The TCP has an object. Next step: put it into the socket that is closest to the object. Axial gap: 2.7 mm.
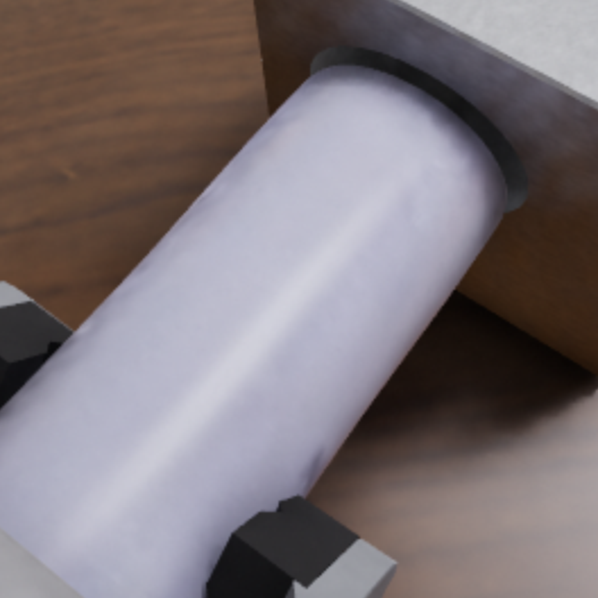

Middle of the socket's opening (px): x=414, y=132
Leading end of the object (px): x=404, y=146
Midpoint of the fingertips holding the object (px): x=175, y=460
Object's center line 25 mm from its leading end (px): x=306, y=268
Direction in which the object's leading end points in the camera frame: [0.56, -0.65, 0.52]
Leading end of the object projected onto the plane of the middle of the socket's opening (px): x=414, y=132
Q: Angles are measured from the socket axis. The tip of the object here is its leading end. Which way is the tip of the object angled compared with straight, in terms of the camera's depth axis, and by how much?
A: Away from the camera, 6°
